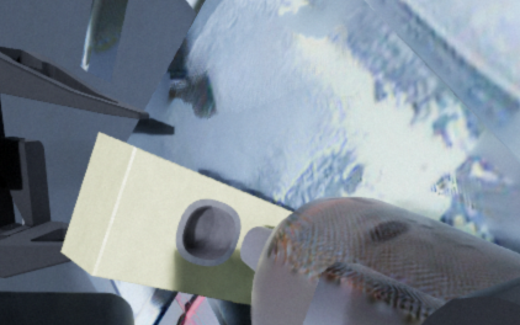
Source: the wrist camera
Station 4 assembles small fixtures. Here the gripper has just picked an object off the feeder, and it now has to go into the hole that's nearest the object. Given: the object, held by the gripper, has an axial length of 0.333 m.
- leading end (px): (259, 247)
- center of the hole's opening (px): (209, 233)
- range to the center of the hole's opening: 21.8 cm
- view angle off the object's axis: 39 degrees
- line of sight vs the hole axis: 34 degrees
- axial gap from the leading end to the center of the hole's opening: 16.0 mm
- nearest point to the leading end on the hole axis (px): (233, 245)
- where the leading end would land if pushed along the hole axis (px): (235, 235)

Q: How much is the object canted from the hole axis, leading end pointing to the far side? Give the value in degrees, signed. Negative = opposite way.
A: -1

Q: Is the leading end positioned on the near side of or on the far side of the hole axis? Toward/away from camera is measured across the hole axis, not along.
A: far side
